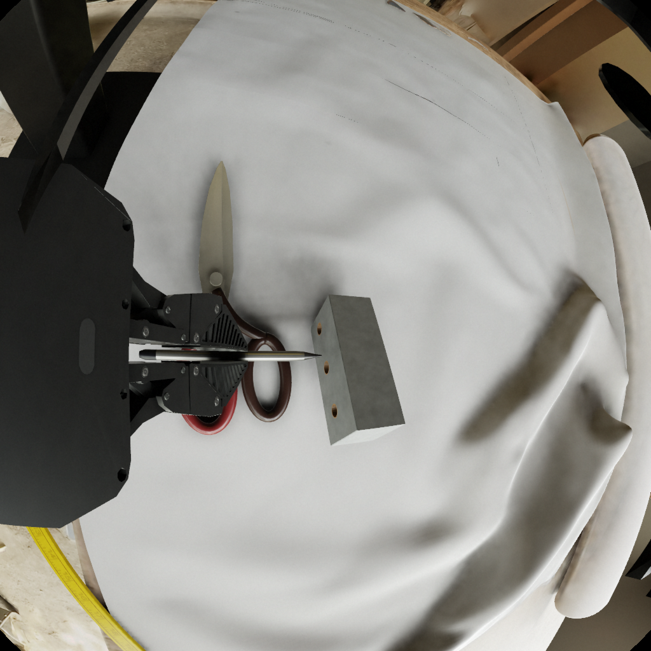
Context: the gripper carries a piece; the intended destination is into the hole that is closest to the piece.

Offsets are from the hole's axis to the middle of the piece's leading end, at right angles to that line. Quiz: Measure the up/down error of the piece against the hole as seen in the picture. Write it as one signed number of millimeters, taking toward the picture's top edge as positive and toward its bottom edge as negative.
+8.8 mm
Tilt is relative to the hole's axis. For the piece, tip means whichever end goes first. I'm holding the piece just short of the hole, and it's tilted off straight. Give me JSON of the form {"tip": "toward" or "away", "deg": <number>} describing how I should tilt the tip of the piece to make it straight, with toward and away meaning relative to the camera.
{"tip": "away", "deg": 3}
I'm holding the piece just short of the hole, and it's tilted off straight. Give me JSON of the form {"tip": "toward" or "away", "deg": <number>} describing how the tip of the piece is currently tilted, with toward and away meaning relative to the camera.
{"tip": "toward", "deg": 3}
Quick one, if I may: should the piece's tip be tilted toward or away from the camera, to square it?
Away
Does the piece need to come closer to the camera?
Yes.
